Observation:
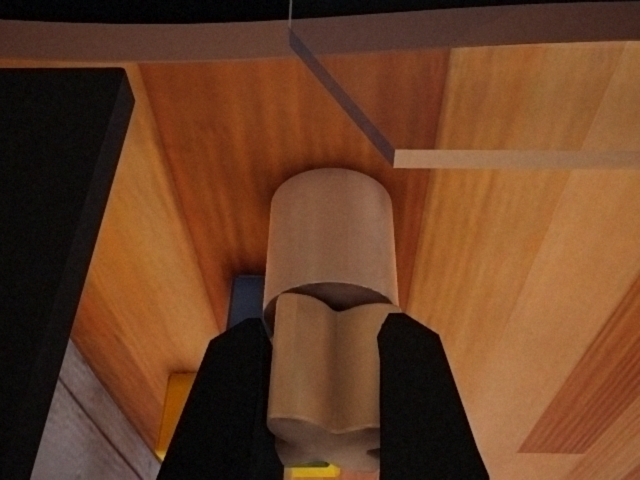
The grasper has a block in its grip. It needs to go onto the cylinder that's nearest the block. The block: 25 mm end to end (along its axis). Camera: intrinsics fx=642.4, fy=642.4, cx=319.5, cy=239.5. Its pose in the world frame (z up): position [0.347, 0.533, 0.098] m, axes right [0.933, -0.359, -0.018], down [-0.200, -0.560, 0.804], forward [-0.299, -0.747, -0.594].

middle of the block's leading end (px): (330, 328)
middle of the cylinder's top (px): (330, 319)
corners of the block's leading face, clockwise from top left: (278, 289), (403, 304), (374, 361), (265, 349)
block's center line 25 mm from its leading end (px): (327, 447)
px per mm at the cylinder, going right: 4.7
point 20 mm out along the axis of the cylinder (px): (329, 410)
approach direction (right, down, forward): [0.02, -0.80, 0.59]
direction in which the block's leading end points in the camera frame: [0.03, -0.79, 0.61]
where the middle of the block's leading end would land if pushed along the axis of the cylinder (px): (330, 317)
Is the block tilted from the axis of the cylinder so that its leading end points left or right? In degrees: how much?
right, 1°
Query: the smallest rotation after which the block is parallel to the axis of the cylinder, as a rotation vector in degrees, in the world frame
[1, 0, 0]
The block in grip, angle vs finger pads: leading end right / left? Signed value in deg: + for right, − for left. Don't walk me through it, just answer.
0
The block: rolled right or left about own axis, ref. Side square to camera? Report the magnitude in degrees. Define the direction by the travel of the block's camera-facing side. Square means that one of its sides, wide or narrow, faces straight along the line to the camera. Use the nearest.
right, 10°
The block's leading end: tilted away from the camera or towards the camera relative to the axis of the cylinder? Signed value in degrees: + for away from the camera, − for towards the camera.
1
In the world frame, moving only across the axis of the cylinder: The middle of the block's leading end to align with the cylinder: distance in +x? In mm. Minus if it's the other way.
-0.2
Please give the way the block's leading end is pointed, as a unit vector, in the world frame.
[0.00, -0.02, -1.00]
